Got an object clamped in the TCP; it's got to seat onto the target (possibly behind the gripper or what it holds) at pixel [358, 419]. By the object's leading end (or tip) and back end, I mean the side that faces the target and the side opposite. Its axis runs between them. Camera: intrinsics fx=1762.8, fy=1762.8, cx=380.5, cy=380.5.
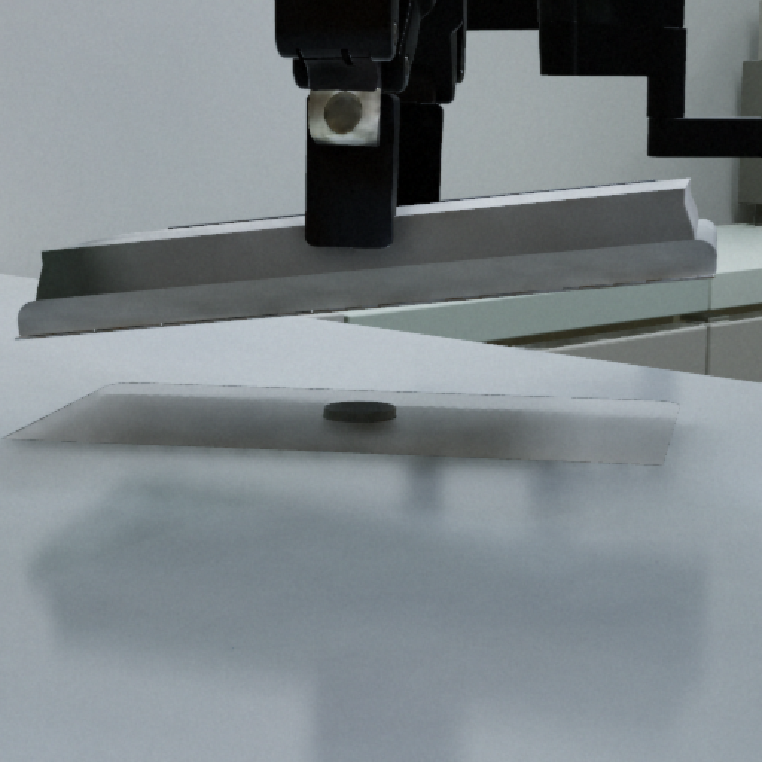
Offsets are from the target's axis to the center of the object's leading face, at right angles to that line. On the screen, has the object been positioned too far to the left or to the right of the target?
It has been positioned too far to the right.
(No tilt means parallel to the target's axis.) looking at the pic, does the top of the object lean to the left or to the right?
left
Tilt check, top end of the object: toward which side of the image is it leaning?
Left
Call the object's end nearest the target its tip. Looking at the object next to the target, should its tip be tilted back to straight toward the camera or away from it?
Its tip should be tilted back away from the camera.
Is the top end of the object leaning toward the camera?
No
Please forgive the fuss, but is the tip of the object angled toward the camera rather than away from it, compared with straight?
Yes
